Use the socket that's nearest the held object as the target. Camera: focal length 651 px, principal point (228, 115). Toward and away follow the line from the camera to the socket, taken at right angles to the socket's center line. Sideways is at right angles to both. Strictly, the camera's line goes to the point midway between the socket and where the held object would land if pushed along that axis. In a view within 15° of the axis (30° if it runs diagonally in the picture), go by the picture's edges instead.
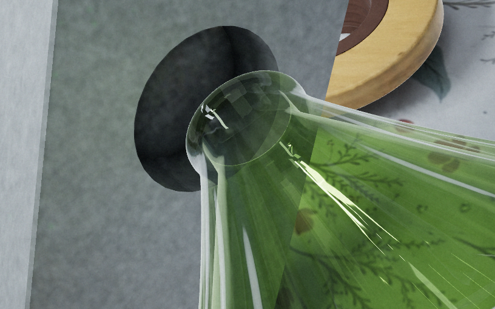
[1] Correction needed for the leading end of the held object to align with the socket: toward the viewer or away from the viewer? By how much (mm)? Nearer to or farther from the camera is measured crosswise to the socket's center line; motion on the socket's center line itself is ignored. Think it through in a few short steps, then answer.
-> Leading end at (245, 124), socket at (212, 112)
Gap along the axis ≈ 5.6 mm
Pushed straight in, it lands at (230, 115)
Its miss has a component of 17.4 px away from the viewer
Scale that way ≈ 3.12 px/mm
Offset = 17.4 / 3.12 = 5.6 mm
=> 5.6 mm toward

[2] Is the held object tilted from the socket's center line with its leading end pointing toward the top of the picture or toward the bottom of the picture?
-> Up

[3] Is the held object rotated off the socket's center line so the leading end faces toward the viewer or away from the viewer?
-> Away

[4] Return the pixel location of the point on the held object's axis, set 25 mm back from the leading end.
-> (299, 196)

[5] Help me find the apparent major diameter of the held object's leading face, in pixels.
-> 133

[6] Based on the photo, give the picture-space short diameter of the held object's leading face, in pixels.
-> 92

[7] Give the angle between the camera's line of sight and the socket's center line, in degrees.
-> 43

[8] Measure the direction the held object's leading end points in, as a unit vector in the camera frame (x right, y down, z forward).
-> [-0.42, -0.57, 0.71]
